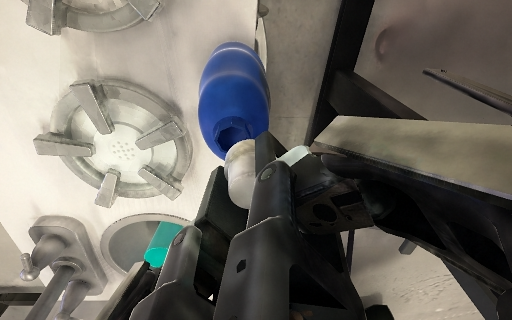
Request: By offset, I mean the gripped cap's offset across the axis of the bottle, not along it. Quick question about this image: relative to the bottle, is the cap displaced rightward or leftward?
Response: It's displaced rightward.
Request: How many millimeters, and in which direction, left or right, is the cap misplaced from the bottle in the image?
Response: 9 mm, right
